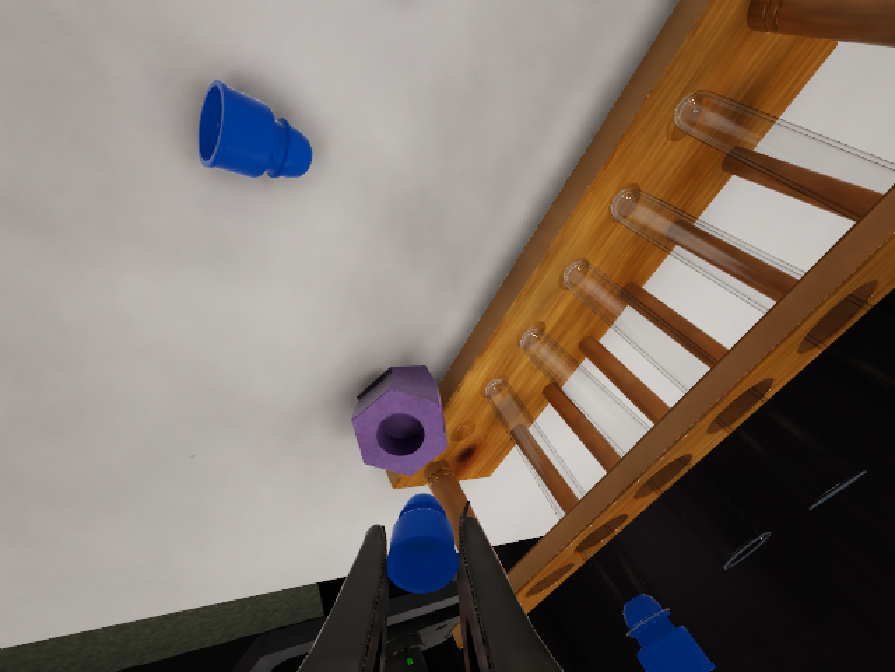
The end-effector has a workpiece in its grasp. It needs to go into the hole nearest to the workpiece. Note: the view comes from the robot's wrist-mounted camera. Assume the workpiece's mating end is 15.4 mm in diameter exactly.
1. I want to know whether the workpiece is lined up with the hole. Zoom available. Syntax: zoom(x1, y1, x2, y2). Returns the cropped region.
zoom(280, 380, 570, 670)
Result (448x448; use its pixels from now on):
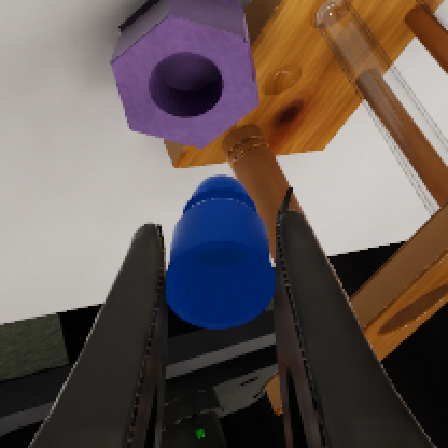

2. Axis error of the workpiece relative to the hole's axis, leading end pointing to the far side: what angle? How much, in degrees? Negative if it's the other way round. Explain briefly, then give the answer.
If it were straight, the workpiece would be seen about 40° from end-on
It's seen about 40° from end-on
Its back end leans 40 - 40 = 0°
=> 0

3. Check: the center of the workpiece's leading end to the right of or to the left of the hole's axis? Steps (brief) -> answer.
Leading end at [220, 192], hole at [186, 85]
Gap along the axis ≈ 40.1 mm
Pushed straight in, it lands at [220, 75]
Its miss has a component of 34.3 px right
Scale that way ≈ 4.18 px/mm
Offset = 34.3 / 4.18 = 8.2 mm
=> Right

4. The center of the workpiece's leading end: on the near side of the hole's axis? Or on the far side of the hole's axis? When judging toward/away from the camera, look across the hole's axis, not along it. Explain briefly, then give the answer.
Leading end at [220, 192], hole at [186, 85]
Gap along the axis ≈ 40.1 mm
Pushed straight in, it lands at [220, 75]
Its miss has a component of 11.3 px to the near side
Scale that way ≈ 3.69 px/mm
Offset = 11.3 / 3.69 = 3.1 mm
=> Near side

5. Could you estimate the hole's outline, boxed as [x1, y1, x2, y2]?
[148, 52, 223, 117]

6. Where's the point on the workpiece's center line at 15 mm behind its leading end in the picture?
[219, 259]

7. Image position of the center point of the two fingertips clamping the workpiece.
[220, 242]

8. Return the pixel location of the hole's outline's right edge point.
[223, 87]

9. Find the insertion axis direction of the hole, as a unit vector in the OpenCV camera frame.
[-0.05, -0.30, 0.95]

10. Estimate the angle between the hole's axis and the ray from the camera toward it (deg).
31

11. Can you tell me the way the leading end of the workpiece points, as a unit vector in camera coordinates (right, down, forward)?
[-0.06, -0.29, 0.96]

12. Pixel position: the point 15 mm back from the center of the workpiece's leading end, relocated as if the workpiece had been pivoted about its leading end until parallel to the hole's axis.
[219, 259]
